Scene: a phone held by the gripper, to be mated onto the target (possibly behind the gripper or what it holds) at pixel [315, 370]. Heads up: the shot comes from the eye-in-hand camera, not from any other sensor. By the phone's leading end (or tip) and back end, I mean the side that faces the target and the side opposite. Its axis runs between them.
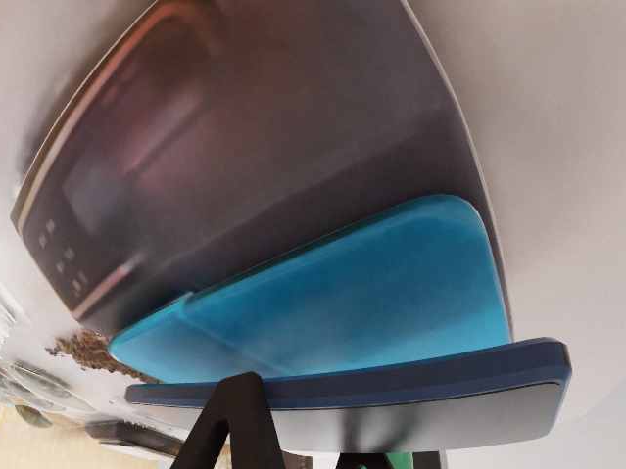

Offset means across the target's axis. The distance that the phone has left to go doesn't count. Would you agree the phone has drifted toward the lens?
Yes
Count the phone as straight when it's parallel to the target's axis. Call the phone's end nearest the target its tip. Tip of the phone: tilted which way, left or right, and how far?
8° to the right
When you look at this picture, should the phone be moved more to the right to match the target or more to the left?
right
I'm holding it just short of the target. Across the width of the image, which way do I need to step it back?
To the right.
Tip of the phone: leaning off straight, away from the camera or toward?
Toward
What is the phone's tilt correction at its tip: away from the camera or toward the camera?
The tip needs 2° away from the camera.
